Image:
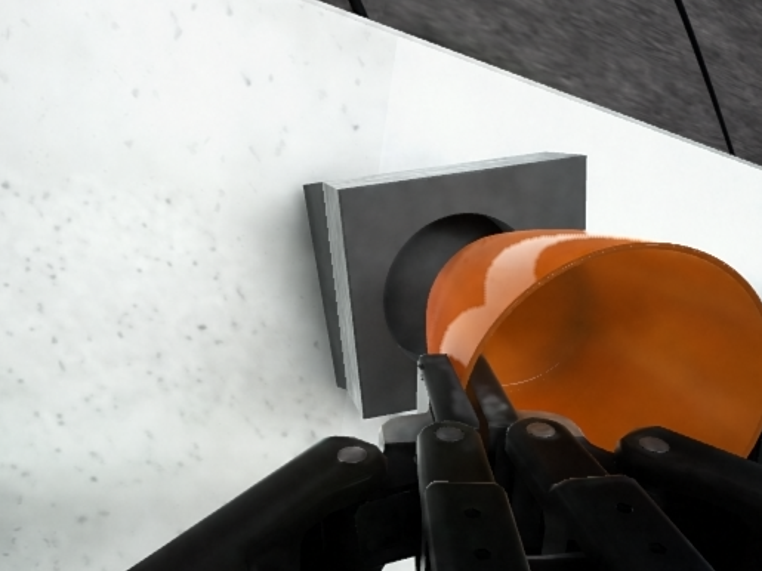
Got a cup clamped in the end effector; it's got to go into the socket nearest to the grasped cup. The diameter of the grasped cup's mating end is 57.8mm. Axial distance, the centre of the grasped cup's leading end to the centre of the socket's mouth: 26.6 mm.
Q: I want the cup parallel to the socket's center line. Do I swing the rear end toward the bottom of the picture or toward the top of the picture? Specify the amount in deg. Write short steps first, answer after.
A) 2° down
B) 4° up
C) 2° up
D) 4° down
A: Leading end at (498, 307)
50 mm back along its center line: (563, 364)
If it were straight, that would be at (571, 352)
The difference has a component of 11.7 px toward the bottom of the picture
At about 3.61 px/mm, that's 11.7 / 3.61 = 3.2 mm
Its rear end leans asin(3.2 / 50) = 4° that way, so its leading end points toward the top of the picture
So: B
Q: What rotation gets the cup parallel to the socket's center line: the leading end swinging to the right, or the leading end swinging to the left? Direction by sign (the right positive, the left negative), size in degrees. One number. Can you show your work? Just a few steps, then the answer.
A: Leading end at (498, 307)
50 mm back along its center line: (563, 364)
If it were straight, that would be at (571, 352)
The difference has a component of 6.9 px to the left
At about 3.5 px/mm, that's 6.9 / 3.5 = 2.0 mm
Its rear end leans asin(2.0 / 50) = 2° that way, so its leading end points to the right
So: -2
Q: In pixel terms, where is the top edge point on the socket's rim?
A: (467, 212)
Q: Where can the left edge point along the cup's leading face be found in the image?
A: (425, 309)
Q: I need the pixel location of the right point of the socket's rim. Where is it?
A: (538, 292)
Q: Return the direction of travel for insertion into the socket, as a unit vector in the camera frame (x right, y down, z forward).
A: [-0.19, -0.33, 0.93]
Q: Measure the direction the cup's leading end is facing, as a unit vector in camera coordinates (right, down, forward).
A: [-0.15, -0.39, 0.91]
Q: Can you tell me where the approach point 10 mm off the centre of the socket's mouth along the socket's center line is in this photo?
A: (472, 302)
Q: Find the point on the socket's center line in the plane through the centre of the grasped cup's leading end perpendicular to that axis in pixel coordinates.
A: (489, 313)
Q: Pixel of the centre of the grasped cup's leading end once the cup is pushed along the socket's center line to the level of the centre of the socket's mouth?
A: (469, 289)
